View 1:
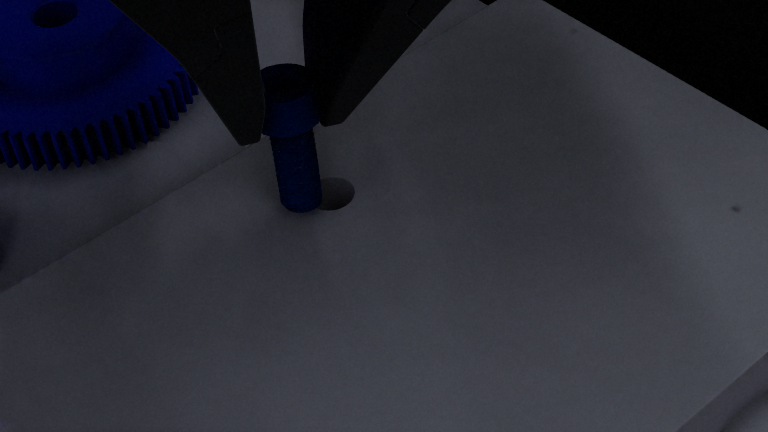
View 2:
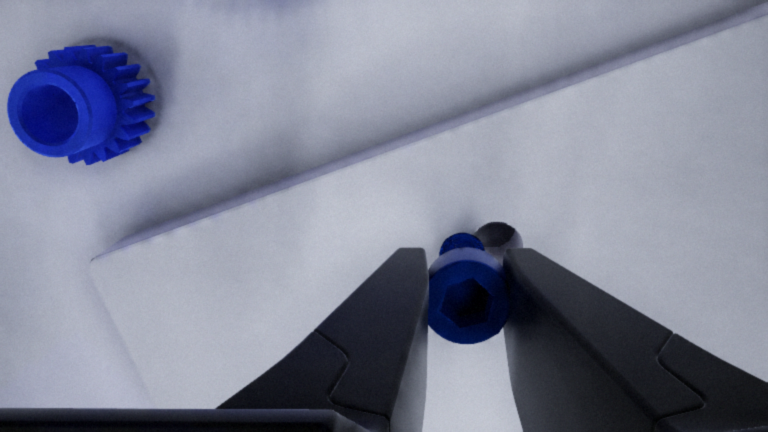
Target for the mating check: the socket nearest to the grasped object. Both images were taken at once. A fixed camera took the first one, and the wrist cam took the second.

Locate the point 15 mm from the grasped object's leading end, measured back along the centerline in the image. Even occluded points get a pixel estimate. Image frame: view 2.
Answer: x=465, y=277
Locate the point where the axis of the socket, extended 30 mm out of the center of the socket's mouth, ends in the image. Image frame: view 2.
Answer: x=509, y=313
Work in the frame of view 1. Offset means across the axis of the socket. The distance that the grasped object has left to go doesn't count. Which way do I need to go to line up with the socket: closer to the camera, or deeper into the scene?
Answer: Deeper into the scene.
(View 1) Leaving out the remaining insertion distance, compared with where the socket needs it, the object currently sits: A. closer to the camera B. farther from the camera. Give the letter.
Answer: A
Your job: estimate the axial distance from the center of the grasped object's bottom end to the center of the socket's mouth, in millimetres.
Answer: 1.4
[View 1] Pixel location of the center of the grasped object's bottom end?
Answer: x=301, y=199
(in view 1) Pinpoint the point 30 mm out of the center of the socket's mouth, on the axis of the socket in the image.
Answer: x=313, y=74
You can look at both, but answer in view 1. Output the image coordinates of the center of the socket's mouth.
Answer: x=330, y=192
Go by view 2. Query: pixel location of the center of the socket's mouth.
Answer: x=496, y=247
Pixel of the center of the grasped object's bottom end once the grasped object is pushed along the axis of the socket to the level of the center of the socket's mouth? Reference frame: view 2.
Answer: x=462, y=251
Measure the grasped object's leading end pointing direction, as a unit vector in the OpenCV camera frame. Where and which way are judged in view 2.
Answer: [0.08, -0.20, 0.98]
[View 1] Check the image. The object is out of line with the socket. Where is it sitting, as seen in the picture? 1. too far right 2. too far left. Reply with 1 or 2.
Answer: 2
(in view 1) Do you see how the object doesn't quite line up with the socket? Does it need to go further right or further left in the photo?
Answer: It needs to go further right.
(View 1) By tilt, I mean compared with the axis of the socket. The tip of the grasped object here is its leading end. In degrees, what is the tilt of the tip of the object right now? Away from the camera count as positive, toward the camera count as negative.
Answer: -4°
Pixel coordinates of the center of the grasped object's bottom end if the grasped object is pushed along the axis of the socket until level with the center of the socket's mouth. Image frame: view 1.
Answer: x=302, y=204
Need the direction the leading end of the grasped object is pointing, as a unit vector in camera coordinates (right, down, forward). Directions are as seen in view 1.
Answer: [0.08, 0.75, 0.66]
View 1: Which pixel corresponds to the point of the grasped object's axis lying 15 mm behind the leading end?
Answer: x=291, y=139
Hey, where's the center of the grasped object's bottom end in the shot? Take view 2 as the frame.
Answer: x=462, y=254
